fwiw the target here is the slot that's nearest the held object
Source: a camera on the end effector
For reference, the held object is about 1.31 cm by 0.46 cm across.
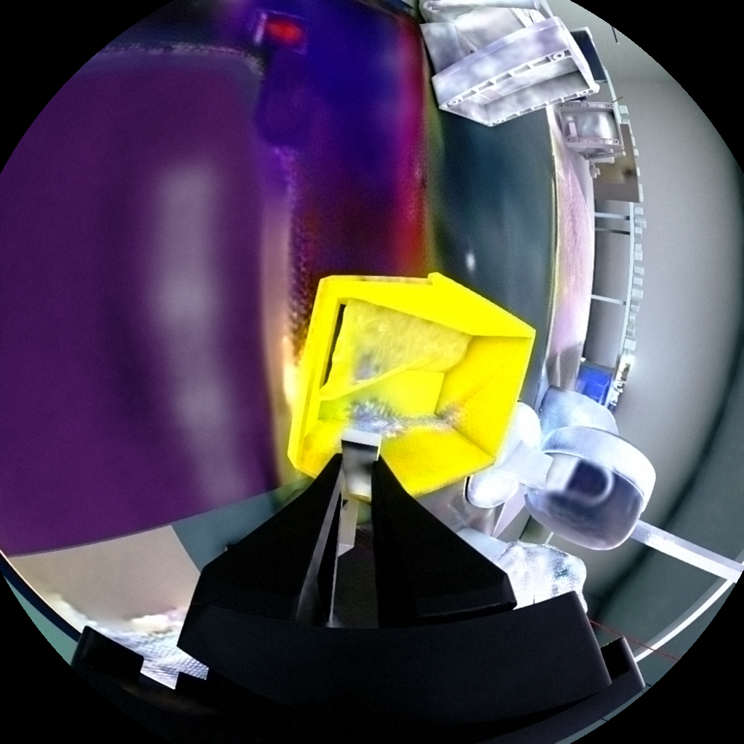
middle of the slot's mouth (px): [334, 502]
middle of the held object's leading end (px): [359, 490]
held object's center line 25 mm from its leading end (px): [360, 471]
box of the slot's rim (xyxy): [320, 494, 348, 510]
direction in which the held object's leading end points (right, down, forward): [-0.05, 0.67, 0.74]
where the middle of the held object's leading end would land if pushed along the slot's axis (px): [346, 506]
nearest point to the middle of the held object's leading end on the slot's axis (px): [346, 485]

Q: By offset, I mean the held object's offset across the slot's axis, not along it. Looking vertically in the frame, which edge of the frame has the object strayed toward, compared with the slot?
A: The bottom edge

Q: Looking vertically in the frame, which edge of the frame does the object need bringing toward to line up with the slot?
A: The top edge

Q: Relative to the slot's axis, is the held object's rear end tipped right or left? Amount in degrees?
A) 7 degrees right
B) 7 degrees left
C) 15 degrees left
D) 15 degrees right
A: C

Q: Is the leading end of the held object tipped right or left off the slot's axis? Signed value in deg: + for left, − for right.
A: -15

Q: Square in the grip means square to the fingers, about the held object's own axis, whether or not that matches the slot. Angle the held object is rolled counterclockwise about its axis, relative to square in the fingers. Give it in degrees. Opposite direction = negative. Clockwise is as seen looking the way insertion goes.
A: -10

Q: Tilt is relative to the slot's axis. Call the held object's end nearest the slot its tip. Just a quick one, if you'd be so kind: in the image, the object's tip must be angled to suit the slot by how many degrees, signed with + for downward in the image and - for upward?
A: +3°

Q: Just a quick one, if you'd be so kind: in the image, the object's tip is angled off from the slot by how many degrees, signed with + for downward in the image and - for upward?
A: -3°

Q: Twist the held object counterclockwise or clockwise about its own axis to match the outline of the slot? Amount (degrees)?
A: 5 degrees counterclockwise
